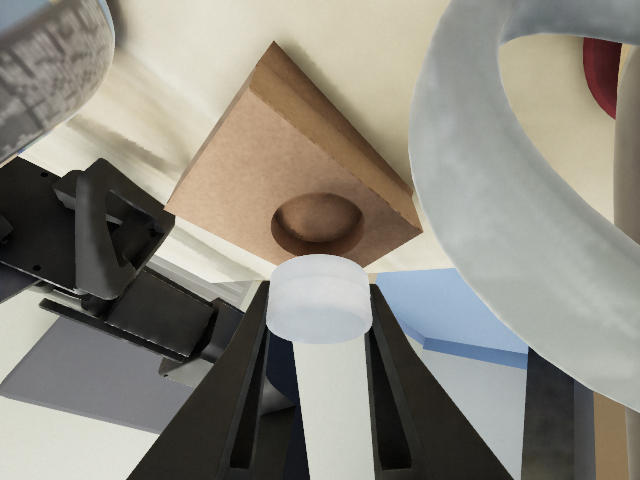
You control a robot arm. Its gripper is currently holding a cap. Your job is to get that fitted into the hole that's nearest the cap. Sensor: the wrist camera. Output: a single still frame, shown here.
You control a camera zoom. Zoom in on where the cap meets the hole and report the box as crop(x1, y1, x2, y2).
crop(200, 180, 400, 380)
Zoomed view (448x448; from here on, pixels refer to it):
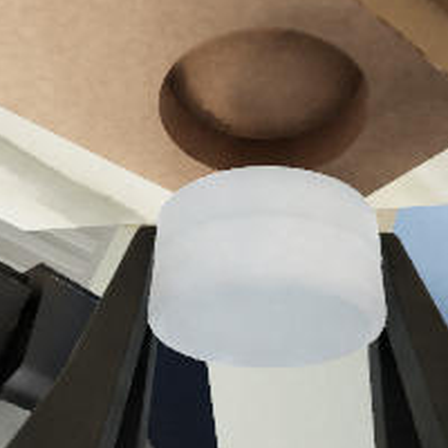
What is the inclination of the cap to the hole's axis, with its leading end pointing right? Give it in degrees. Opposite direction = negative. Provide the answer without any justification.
+1
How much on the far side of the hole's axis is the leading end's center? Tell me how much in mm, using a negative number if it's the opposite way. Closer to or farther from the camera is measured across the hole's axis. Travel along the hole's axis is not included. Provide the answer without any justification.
+8.2
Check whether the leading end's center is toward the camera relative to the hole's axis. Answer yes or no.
No
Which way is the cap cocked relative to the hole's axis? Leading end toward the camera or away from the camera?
Toward
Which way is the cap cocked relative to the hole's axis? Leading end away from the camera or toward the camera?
Toward
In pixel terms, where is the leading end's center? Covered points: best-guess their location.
(267, 227)
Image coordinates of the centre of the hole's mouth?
(264, 111)
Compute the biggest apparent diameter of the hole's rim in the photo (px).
213 px
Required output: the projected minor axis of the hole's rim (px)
150 px
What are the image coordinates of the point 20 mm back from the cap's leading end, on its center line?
(266, 330)
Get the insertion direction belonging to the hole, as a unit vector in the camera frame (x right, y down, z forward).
[-0.01, -0.74, 0.68]
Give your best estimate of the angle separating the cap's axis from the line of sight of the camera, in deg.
60 degrees
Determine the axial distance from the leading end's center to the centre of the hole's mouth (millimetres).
22.7 mm
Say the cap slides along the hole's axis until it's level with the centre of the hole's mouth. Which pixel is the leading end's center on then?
(266, 138)
